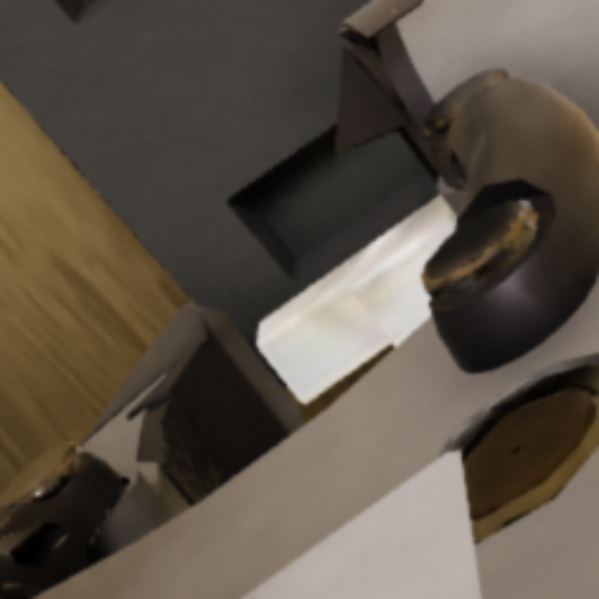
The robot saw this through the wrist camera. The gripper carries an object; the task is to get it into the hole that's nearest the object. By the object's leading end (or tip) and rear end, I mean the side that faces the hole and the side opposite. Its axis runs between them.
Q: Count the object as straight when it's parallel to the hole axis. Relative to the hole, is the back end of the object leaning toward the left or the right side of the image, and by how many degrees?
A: Toward the right side, 2 degrees
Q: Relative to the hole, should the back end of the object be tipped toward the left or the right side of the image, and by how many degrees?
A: Toward the left side, 2 degrees
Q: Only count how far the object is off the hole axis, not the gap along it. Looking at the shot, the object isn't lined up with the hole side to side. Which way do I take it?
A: Left
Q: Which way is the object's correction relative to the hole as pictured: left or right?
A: Left
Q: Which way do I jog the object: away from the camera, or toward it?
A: toward
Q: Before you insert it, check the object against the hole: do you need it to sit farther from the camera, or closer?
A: Closer
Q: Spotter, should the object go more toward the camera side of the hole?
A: Yes
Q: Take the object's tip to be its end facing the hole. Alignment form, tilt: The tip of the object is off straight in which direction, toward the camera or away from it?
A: The tip is off straight by 7° away from the camera.
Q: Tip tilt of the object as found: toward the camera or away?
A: As found, the tip is tilted 7° away from the camera.
